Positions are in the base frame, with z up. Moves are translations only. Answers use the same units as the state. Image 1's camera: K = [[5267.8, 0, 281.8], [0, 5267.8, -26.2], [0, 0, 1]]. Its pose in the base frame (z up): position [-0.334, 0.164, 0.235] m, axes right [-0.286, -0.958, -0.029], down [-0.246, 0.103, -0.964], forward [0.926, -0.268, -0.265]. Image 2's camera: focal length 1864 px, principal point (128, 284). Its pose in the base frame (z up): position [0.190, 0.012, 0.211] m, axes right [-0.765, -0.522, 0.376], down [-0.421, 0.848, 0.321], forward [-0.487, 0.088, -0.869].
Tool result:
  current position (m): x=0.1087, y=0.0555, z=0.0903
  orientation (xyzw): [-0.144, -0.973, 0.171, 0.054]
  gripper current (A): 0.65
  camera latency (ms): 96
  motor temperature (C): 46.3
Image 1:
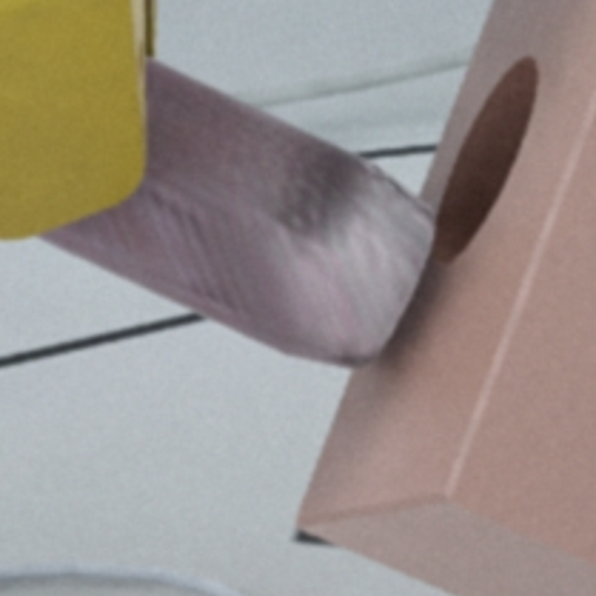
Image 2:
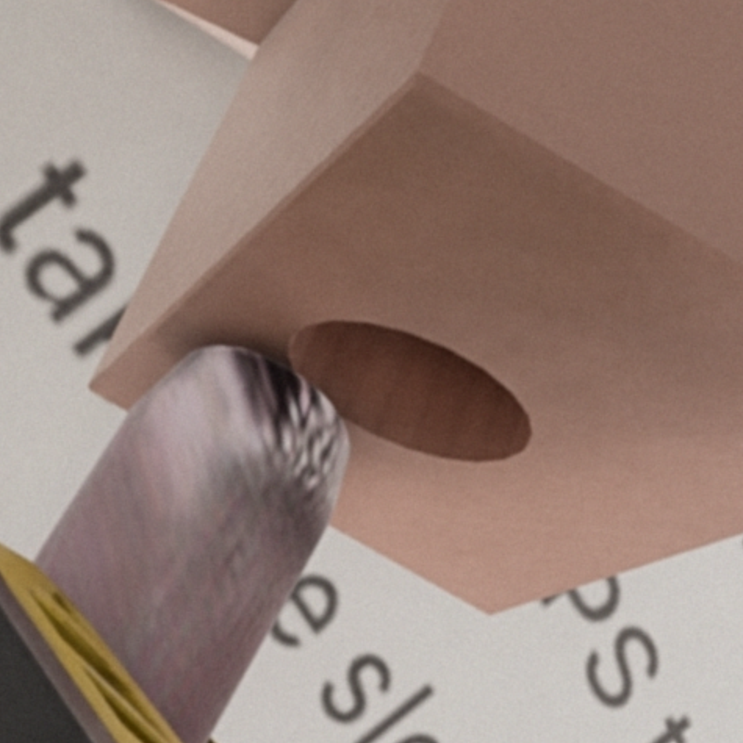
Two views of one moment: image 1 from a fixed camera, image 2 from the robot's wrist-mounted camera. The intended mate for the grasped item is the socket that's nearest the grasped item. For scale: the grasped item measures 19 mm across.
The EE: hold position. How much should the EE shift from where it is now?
x=0.0000, y=0.0000, z=0.0000
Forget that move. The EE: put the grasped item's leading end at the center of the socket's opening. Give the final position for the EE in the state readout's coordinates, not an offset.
x=0.1066, y=0.0489, z=0.1031
